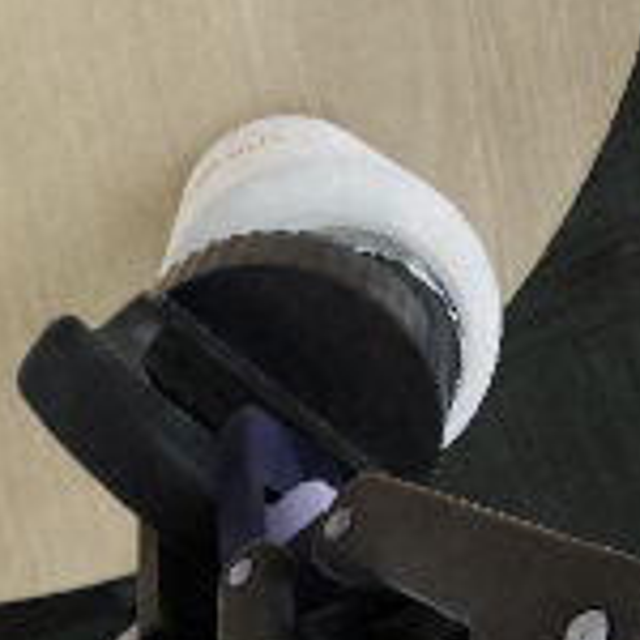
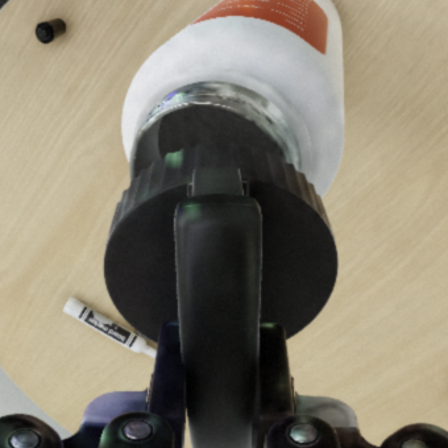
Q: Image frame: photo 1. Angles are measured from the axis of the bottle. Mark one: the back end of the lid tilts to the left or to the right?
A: left
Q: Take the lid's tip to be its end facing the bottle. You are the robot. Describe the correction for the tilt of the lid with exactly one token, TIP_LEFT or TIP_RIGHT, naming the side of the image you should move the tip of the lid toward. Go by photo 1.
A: TIP_LEFT
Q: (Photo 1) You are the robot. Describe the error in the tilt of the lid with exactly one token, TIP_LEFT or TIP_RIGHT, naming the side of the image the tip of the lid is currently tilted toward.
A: TIP_RIGHT
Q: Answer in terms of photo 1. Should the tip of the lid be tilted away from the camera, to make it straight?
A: Yes
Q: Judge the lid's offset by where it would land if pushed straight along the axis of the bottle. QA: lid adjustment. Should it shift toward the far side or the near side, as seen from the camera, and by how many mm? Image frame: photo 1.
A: Far side, 5.8 mm
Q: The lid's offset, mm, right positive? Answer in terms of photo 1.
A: -13.1 mm
